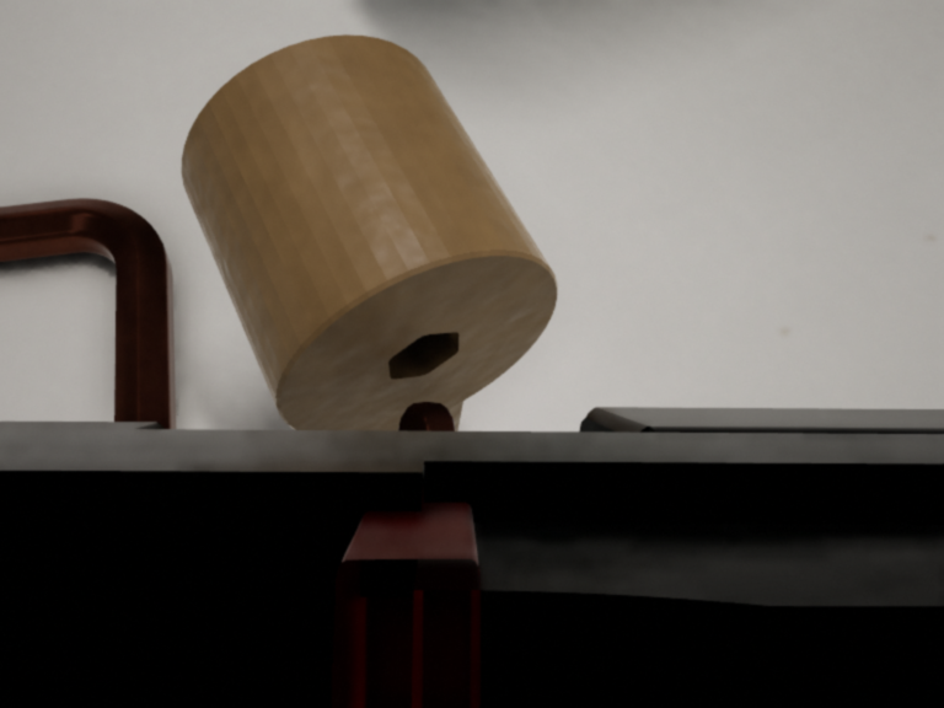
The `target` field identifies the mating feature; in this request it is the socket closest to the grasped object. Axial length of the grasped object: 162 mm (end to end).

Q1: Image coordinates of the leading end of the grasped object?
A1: [427, 405]
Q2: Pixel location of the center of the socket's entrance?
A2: [424, 356]
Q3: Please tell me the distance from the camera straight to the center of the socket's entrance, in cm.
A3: 12.9 cm
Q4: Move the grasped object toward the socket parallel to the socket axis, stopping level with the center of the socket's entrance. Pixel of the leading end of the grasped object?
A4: [411, 373]
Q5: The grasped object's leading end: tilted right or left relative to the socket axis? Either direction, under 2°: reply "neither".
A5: right
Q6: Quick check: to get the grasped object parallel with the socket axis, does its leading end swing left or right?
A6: left
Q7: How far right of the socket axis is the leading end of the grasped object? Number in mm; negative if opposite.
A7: -2.7
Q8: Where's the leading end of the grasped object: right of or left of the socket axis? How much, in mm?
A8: left, 2.7 mm
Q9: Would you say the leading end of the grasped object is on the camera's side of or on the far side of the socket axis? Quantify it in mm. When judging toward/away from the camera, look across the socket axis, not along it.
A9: far side, 3.3 mm
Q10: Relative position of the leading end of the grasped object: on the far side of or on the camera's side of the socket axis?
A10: far side
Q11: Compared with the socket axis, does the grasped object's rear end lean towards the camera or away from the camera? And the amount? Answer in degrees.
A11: away, 10°
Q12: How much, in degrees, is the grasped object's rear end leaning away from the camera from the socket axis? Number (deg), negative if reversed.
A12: 10
